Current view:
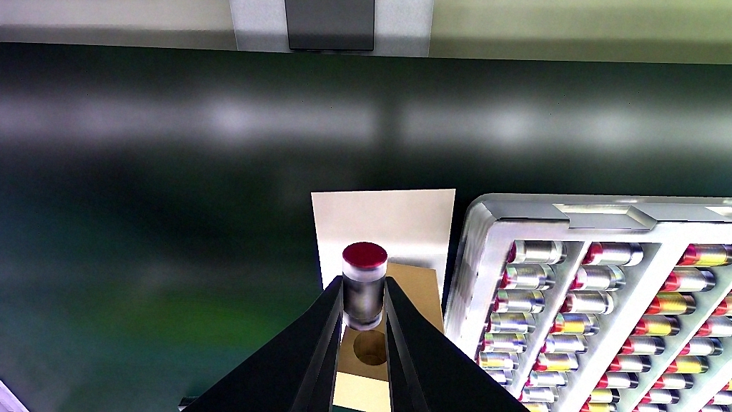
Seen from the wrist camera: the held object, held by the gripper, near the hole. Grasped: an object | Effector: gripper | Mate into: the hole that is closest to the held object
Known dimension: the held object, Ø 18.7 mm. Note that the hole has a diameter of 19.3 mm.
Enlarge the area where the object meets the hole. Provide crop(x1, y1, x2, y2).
crop(250, 230, 430, 410)
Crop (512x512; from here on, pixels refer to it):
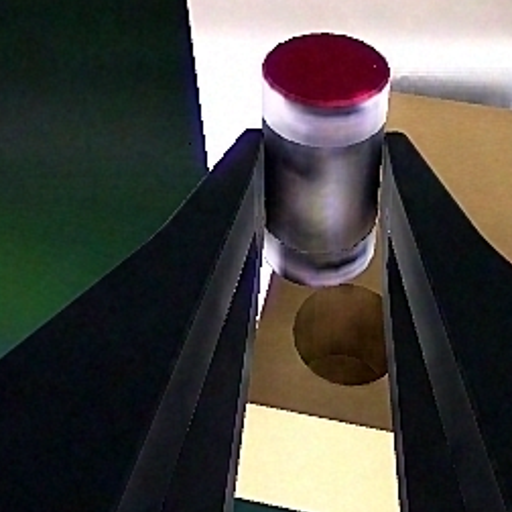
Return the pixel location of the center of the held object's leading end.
(317, 241)
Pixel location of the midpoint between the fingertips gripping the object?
(324, 160)
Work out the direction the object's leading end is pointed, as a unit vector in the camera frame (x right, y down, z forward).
[-0.05, 0.92, 0.39]
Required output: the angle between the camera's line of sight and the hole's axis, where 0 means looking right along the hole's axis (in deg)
36 degrees
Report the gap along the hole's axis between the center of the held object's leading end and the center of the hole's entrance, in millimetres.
21 mm
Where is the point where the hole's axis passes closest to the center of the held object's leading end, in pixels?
(357, 244)
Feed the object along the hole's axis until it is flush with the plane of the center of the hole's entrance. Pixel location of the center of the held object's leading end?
(310, 328)
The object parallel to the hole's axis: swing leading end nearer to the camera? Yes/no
No
